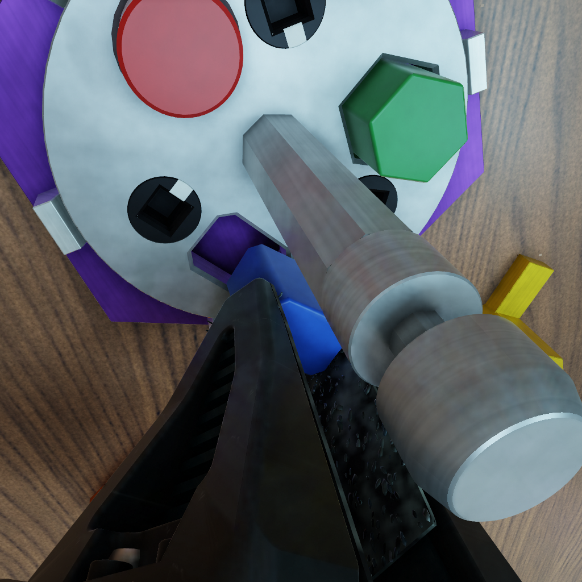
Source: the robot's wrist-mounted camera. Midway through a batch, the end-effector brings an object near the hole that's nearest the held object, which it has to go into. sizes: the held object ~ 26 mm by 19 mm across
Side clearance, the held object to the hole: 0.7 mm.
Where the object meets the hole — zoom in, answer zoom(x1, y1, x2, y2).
zoom(130, 130, 420, 420)
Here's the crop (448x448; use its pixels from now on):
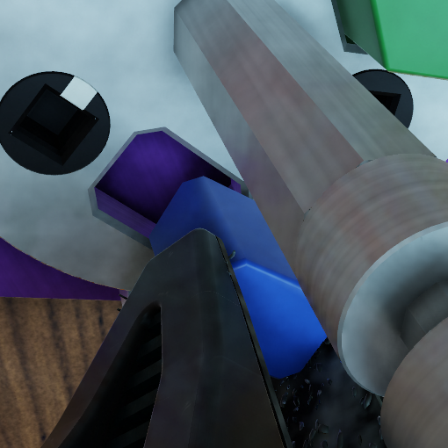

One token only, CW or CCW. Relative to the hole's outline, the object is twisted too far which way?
CCW

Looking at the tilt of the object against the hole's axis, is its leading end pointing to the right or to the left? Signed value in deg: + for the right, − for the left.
-1

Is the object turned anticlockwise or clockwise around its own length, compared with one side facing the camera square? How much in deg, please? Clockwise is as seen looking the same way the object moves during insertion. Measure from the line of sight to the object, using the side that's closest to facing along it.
Anticlockwise, 35 degrees

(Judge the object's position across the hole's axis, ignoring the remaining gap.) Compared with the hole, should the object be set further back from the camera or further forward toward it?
Further forward

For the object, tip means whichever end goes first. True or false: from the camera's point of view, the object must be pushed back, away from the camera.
False

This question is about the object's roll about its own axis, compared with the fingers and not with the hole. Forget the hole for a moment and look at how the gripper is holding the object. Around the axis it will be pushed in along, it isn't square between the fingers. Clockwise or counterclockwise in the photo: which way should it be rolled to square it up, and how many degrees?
clockwise, 8 degrees

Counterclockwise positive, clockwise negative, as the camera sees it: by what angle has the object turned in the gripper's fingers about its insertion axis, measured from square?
8°

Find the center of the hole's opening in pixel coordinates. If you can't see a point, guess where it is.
(171, 199)

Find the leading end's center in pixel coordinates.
(219, 231)

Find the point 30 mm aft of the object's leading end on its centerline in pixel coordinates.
(261, 318)

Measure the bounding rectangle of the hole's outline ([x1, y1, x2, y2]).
[91, 131, 246, 260]

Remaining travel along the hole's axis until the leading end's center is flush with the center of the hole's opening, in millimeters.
3.1 mm

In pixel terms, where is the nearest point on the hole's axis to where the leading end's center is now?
(174, 207)

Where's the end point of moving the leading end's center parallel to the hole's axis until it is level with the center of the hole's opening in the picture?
(215, 224)

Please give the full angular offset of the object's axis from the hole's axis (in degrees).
2 degrees
